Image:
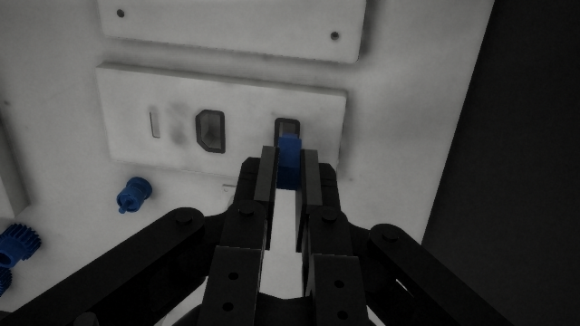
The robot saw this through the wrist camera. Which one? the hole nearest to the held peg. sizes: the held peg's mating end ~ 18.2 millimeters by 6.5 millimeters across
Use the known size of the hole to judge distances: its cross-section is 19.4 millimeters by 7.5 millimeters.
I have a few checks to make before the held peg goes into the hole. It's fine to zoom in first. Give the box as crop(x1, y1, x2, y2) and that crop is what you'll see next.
crop(250, 100, 370, 220)
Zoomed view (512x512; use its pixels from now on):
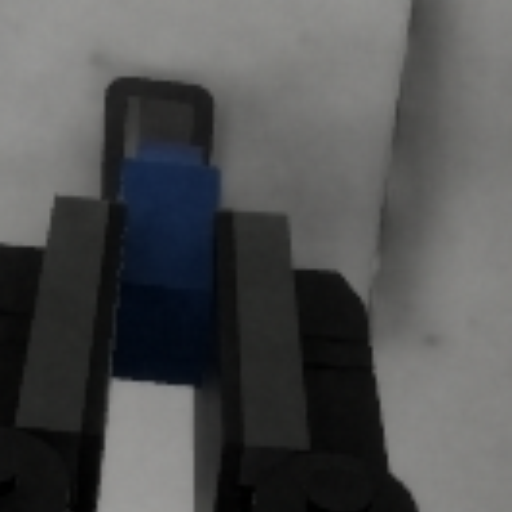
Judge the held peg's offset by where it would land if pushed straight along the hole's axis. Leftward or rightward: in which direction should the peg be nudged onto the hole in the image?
Leftward
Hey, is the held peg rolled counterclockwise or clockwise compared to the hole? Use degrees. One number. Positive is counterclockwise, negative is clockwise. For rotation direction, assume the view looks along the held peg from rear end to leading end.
-2
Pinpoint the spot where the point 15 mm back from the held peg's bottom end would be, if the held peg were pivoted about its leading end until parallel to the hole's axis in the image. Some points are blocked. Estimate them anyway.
x=137, y=302
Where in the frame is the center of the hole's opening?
x=155, y=177
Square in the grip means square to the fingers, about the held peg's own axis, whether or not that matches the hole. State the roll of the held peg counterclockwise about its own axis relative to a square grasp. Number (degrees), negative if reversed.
-1
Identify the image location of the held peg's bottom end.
x=161, y=224
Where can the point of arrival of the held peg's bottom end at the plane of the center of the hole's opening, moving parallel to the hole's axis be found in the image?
x=180, y=165
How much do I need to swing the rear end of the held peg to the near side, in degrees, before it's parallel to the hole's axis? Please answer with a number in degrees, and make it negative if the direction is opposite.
-11
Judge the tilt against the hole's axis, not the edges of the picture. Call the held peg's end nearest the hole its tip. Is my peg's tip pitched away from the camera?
Yes.
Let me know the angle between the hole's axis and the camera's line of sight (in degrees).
31
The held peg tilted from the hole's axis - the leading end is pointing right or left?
left
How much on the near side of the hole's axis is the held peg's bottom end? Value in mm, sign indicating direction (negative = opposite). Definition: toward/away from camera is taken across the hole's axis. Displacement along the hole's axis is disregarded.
+2.4
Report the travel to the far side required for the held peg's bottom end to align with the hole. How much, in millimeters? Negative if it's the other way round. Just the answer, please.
+2.4
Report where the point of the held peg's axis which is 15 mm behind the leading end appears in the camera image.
x=160, y=283
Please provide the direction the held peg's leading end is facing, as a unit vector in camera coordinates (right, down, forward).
[0.00, -0.40, 0.92]
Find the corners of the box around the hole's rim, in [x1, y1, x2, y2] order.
[117, 94, 194, 256]
